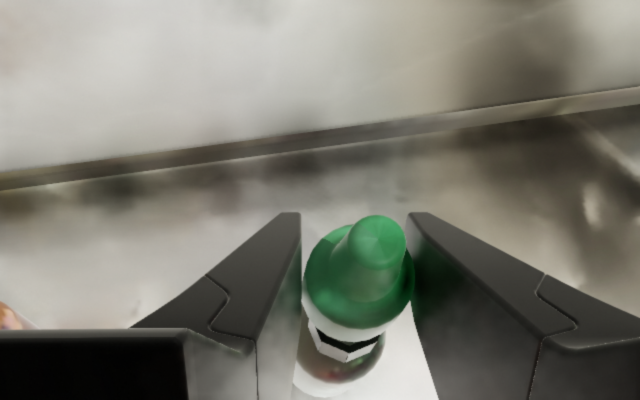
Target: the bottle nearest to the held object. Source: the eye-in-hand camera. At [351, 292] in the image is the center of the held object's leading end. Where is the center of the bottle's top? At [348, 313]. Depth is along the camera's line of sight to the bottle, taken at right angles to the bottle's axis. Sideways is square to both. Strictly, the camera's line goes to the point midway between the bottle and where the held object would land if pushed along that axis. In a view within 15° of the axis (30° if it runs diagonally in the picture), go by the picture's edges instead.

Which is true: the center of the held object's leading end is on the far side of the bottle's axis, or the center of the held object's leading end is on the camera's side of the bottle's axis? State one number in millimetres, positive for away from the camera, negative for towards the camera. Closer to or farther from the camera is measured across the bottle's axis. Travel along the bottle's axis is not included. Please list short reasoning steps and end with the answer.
Lower end at [351, 292], bottle at [348, 313]
Gap along the axis ≈ 6.3 mm
Pushed straight on, it lands at [348, 300]
Its miss has a component of 12.0 px away from the camera
Scale that way ≈ 4.67 px/mm
Offset = 12.0 / 4.67 = 2.6 mm
Answer: 2.6

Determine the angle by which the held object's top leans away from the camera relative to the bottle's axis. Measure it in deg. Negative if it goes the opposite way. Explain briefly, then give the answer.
Lower end at [351, 292]
30 mm back along its center line: [367, 238]
If it were straight, that would be at [372, 234]
The difference has a component of 5.1 px towards the camera
At about 6.07 px/mm, that's 5.1 / 6.07 = 0.8 mm
Its top leans asin(0.8 / 30) = 2° that way, so its lower end points away from the camera
Answer: -2

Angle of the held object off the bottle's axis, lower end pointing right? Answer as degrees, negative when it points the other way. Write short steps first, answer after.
Lower end at [351, 292]
30 mm back along its center line: [367, 238]
If it were straight, that would be at [372, 234]
The difference has a component of 3.4 px left
At about 6.67 px/mm, that's 3.4 / 6.67 = 0.5 mm
Its top leans asin(0.5 / 30) = 1° that way, so its lower end points right
Answer: 1

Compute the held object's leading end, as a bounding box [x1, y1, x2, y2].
[301, 244, 402, 343]

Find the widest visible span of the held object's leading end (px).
102

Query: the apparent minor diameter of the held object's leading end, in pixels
99

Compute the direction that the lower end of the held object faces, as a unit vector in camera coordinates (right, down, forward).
[-0.03, 0.42, 0.91]
